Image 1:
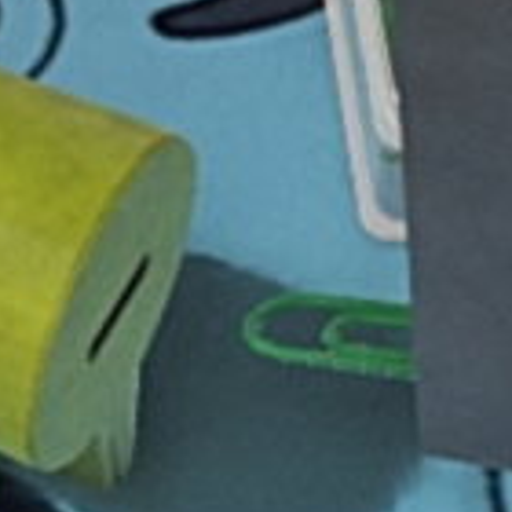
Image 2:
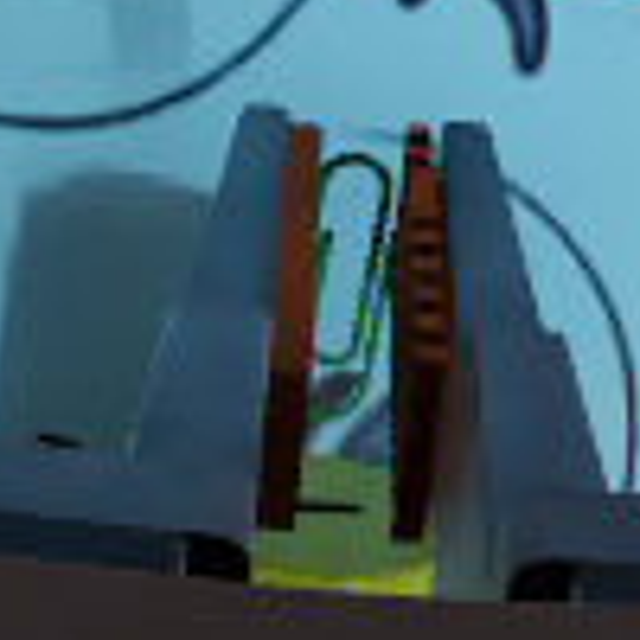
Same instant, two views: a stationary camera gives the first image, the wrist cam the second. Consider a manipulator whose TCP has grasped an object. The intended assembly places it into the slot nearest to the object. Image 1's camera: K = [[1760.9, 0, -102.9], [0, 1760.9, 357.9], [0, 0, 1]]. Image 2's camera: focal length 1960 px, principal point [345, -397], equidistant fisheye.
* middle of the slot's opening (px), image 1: [119, 307]
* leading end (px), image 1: [246, 319]
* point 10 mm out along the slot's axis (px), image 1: [233, 354]
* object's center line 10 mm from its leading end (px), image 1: [370, 335]
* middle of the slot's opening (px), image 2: [310, 507]
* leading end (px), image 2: [316, 420]
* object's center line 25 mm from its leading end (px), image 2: [360, 196]
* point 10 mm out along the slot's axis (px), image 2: [327, 411]
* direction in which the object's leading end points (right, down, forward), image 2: [-0.16, 0.95, 0.26]
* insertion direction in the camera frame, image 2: [-0.16, 0.98, -0.06]
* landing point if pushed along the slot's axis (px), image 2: [298, 518]
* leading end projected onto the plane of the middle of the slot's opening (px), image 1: [129, 272]
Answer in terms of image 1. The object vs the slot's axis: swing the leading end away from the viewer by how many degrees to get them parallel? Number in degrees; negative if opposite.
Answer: -13
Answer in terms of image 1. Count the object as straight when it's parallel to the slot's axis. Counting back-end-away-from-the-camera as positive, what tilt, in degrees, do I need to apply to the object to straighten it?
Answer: 13 degrees
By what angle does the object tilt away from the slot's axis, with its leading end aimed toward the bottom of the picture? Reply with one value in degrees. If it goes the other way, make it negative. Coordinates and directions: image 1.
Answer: 13
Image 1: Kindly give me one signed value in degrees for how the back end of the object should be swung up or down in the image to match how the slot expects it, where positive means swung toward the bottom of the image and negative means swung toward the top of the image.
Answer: +13°
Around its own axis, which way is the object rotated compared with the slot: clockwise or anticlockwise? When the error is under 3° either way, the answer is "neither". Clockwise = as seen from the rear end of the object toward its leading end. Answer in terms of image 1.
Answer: clockwise
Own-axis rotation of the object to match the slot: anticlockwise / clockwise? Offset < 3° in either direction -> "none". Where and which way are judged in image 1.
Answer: anticlockwise
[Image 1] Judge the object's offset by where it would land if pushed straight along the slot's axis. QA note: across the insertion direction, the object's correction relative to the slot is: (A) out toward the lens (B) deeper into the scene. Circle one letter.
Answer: B
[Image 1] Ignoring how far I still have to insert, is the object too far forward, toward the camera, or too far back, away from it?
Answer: It's too far forward.
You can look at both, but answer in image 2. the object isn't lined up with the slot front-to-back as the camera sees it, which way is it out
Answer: forward, toward the camera
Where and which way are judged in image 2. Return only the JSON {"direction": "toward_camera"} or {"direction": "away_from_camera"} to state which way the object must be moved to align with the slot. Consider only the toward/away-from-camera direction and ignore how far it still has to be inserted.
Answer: {"direction": "away_from_camera"}
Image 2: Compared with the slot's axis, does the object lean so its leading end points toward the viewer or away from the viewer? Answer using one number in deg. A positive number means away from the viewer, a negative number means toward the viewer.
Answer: 18
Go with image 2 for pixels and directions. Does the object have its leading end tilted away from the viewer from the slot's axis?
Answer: yes
